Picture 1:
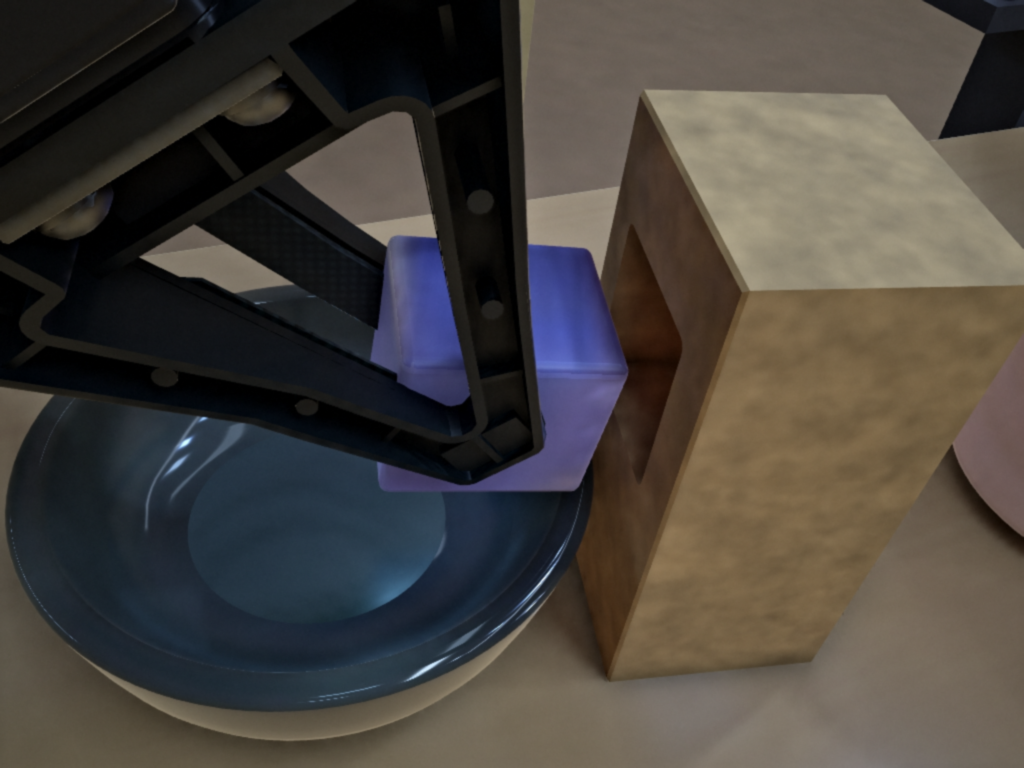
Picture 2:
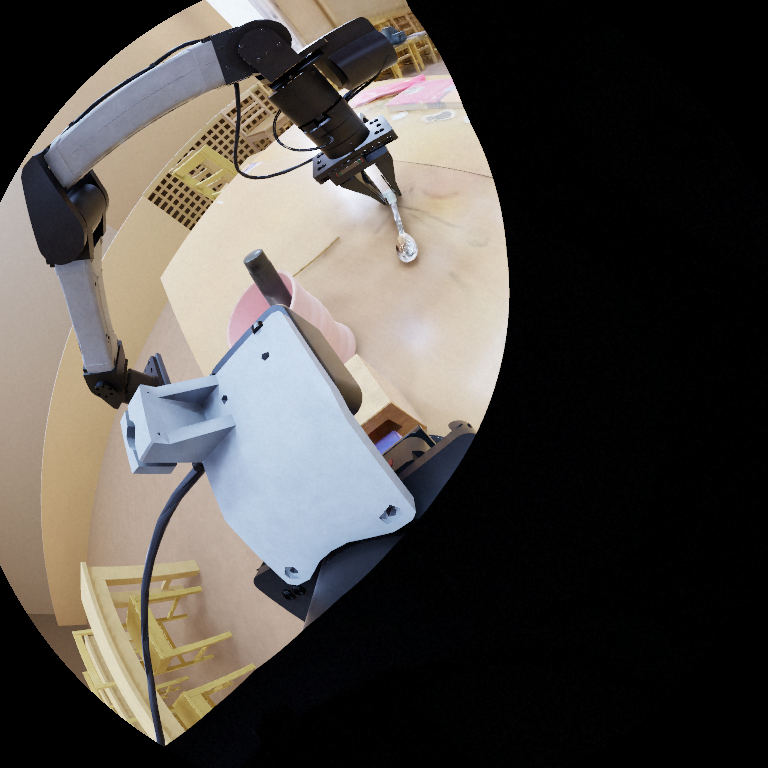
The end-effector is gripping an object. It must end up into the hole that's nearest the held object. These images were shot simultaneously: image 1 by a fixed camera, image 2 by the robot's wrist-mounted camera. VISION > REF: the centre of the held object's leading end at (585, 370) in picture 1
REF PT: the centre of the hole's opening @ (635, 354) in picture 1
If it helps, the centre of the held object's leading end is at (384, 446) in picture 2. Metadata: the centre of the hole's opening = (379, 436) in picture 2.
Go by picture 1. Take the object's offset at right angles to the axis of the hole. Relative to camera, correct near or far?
Near
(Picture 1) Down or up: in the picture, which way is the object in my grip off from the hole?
down
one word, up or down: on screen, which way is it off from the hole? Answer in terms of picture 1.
down
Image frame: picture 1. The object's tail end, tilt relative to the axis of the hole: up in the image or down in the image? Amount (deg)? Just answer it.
up, 4 degrees
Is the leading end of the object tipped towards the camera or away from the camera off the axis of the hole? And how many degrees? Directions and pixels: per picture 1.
away, 4 degrees
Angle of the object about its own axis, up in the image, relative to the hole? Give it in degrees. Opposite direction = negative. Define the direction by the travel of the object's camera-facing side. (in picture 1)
-3
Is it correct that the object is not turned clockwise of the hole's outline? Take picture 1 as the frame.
No
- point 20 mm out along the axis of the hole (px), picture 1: (505, 359)
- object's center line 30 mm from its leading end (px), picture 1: (393, 364)
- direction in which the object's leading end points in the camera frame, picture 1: [0.97, 0.03, 0.26]
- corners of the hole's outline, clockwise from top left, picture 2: (352, 446), (388, 418), (403, 426), (371, 450)
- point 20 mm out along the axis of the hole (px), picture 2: (395, 460)
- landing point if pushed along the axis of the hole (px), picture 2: (379, 439)
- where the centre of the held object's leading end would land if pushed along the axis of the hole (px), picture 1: (625, 369)
